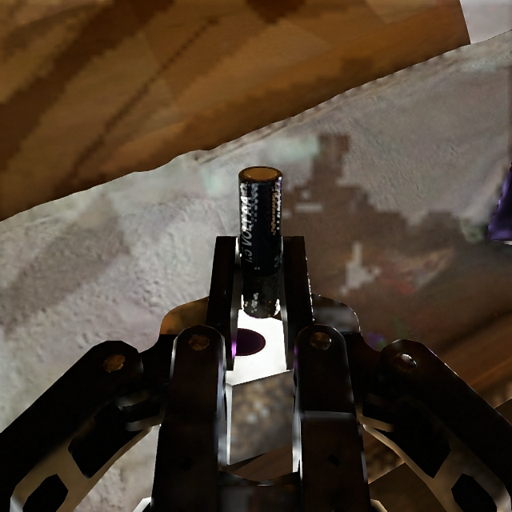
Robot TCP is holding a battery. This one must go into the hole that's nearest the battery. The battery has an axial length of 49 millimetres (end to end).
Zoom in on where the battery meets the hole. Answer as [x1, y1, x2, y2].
[130, 140, 420, 430]
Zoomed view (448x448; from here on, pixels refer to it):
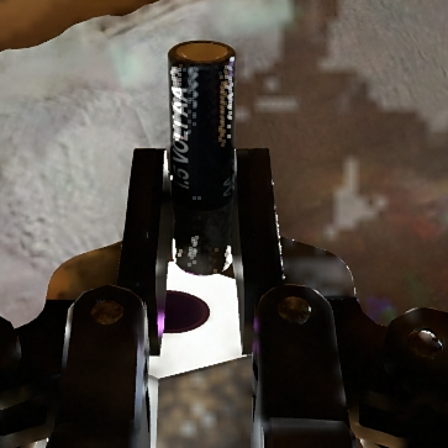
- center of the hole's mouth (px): (169, 310)
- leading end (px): (202, 262)
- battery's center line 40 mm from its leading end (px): (208, 96)
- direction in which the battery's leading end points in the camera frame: [-0.02, 0.87, 0.50]
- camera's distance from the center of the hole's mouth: 16.2 cm
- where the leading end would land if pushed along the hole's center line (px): (200, 308)
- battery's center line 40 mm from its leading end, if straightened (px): (213, 85)

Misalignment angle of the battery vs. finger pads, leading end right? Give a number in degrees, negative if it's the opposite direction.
-2

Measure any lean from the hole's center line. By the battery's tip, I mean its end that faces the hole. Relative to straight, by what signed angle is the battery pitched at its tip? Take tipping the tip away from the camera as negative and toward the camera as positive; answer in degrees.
-11°

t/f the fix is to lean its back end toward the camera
false

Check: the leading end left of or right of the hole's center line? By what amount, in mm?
right, 7 mm

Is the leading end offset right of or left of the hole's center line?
right
